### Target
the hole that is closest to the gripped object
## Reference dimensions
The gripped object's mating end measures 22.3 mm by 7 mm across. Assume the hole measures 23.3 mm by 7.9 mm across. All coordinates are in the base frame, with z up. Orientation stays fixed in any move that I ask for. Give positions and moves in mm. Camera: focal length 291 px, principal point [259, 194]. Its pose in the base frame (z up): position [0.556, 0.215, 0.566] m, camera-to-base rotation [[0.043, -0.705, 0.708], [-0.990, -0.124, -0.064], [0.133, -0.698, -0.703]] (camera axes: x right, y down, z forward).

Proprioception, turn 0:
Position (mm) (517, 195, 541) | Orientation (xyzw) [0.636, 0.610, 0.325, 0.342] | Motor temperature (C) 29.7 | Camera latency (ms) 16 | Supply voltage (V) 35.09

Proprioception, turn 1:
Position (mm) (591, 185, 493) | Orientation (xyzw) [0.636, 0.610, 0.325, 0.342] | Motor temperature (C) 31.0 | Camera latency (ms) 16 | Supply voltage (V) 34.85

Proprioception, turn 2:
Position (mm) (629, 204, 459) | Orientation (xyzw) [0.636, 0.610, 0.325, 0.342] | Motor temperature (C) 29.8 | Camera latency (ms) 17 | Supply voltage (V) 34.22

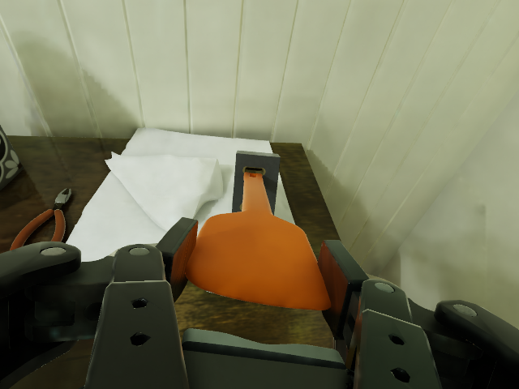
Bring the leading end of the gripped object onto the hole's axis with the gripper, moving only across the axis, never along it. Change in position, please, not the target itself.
(2, -1, 4)
